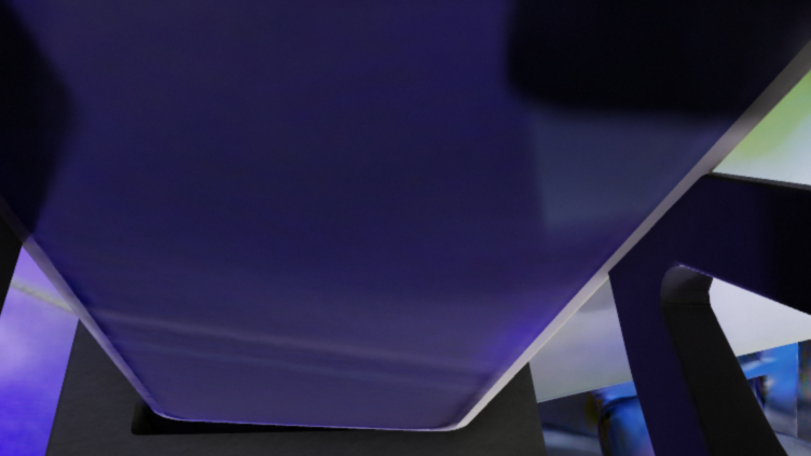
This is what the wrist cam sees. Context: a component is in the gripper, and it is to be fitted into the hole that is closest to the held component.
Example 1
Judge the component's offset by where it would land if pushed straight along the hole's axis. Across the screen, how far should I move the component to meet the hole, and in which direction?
8.0 mm to the left

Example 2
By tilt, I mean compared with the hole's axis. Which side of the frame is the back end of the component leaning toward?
Right

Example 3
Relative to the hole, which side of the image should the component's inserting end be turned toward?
Right

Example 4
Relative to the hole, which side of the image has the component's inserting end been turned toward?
Left

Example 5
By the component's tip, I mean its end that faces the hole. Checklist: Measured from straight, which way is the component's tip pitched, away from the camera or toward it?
The tip is pitched 13° away from the camera.

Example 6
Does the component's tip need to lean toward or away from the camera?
It needs to lean toward the camera.

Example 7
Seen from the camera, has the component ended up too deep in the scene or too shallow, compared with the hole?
Too shallow

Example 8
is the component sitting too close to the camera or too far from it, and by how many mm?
too close to the camera, 2.3 mm

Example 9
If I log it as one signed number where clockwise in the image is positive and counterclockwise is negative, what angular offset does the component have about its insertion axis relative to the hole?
2°

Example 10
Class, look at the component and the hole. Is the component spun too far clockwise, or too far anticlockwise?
clockwise
